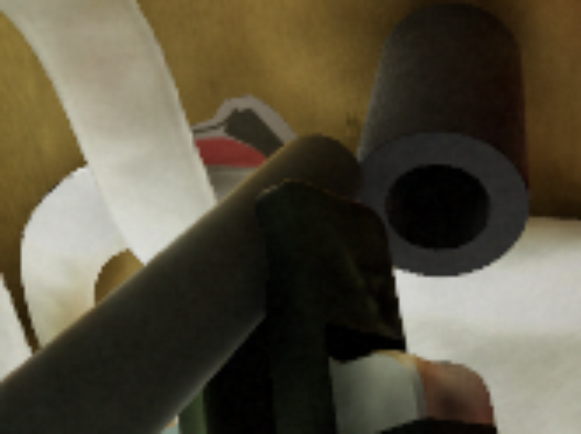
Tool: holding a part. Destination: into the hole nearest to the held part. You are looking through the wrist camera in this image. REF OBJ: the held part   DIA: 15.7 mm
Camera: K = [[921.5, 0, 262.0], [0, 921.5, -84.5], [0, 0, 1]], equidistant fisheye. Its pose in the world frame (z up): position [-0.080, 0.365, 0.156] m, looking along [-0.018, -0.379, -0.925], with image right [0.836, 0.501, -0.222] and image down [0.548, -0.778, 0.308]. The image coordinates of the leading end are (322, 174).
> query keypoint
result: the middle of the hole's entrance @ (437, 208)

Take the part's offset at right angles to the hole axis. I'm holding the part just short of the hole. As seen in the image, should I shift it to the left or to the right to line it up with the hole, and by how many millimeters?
To the right, 20.6 mm
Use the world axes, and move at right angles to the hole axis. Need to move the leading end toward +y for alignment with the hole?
Yes
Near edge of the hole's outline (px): (448, 164)
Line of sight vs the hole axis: 36 degrees
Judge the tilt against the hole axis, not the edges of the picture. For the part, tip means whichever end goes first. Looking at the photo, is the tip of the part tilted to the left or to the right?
To the right.
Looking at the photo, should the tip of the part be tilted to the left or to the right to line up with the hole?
To the left.
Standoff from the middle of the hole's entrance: 4.9 mm
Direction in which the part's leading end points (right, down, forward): [0.42, -0.13, 0.90]
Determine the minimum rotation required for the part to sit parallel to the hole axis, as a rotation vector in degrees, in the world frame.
[2, 15, 0]
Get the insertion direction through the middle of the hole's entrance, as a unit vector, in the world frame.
[0.00, 0.00, -1.00]
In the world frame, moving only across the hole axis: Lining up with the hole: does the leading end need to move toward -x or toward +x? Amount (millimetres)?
+x, 21.3 mm
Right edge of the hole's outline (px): (490, 217)
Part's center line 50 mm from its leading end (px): (174, 322)
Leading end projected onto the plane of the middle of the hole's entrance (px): (327, 158)
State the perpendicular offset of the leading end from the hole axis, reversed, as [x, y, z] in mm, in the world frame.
[21.3, 3.2, 0.0]
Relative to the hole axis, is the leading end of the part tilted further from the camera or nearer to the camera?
Further
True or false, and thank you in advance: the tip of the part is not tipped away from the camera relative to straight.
False
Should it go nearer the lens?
No
